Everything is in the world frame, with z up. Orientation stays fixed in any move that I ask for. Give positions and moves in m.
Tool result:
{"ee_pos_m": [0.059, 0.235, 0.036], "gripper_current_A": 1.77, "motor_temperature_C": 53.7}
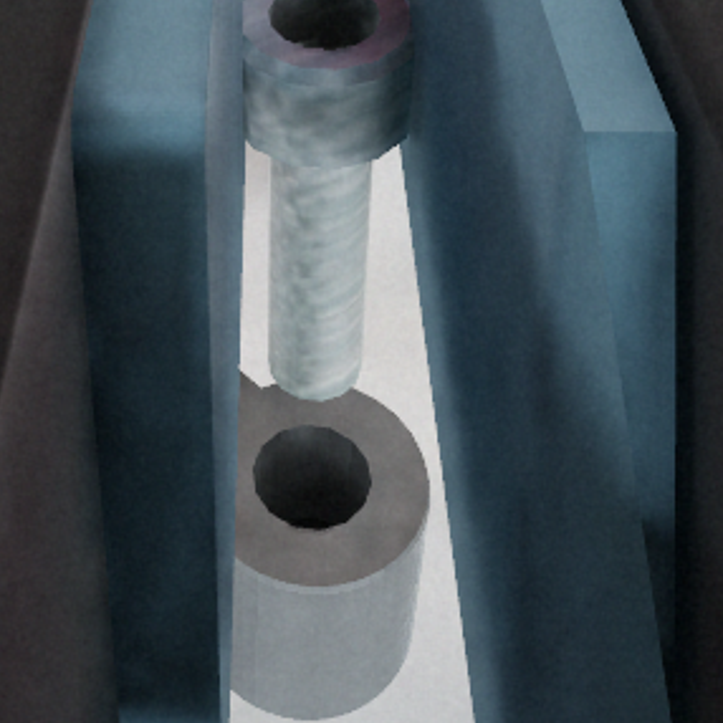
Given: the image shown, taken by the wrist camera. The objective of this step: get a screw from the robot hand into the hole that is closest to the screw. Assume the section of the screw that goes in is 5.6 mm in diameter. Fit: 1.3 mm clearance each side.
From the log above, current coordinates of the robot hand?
[0.059, 0.235, 0.036]
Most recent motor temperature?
53.7 C
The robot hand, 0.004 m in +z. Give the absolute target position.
[0.059, 0.235, 0.040]
